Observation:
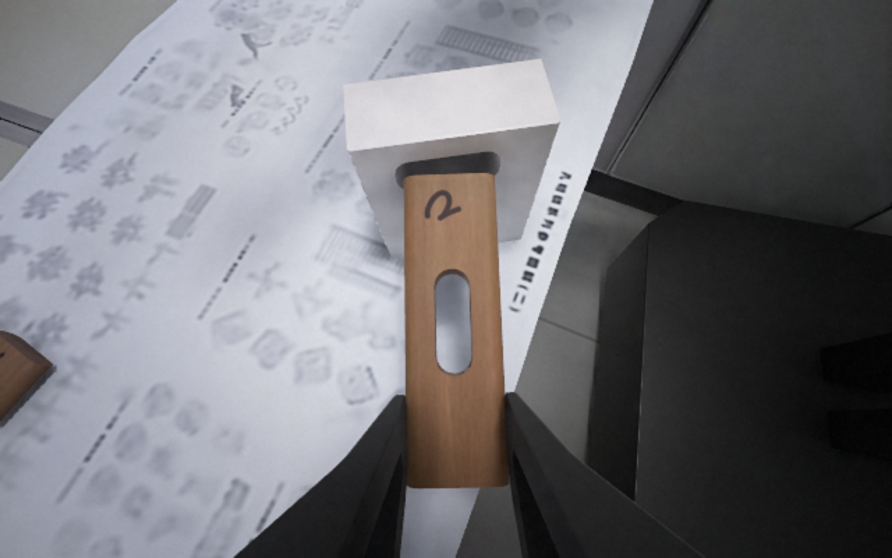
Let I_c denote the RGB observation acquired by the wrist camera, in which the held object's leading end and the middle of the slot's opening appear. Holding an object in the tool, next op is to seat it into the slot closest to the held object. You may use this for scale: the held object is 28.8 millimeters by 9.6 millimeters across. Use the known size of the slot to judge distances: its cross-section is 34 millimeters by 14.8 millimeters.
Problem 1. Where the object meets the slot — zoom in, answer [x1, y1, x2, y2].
[300, 90, 730, 520]
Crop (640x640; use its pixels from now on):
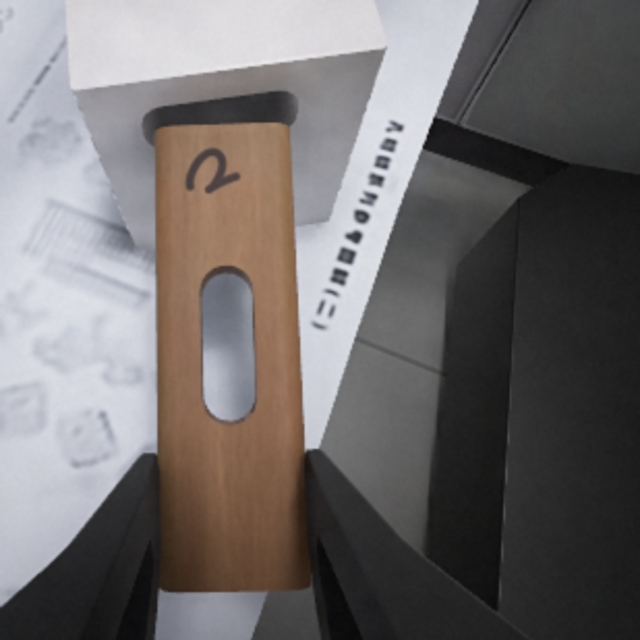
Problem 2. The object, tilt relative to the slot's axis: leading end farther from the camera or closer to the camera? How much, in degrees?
12° closer
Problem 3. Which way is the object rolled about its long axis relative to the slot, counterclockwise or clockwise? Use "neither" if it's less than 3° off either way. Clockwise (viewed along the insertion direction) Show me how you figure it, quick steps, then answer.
Across its leading end, its midline runs from (155, 136) to (289, 131)
Matched to the slot, that would run from (155, 135) to (289, 131)
So it's rolled about 0°
Final answer: neither
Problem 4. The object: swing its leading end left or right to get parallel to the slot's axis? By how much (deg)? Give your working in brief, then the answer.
Leading end at (222, 133)
50 mm back along its center line: (228, 372)
If it were straight, that would be at (261, 363)
The difference has a component of 35.4 px left
At about 5.26 px/mm, that's 35.4 / 5.26 = 6.7 mm
Its tail end leans asin(6.7 / 50) = 8° that way, so its leading end points right
Final answer: 8° left
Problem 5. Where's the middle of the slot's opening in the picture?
(220, 121)
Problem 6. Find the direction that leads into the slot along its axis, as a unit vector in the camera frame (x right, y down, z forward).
[-0.14, -0.92, 0.36]
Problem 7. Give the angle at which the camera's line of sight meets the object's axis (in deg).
67
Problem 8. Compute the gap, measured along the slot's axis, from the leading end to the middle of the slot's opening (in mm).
3.5
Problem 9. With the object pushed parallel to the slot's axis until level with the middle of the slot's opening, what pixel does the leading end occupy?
(219, 120)
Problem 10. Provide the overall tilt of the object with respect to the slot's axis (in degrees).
14
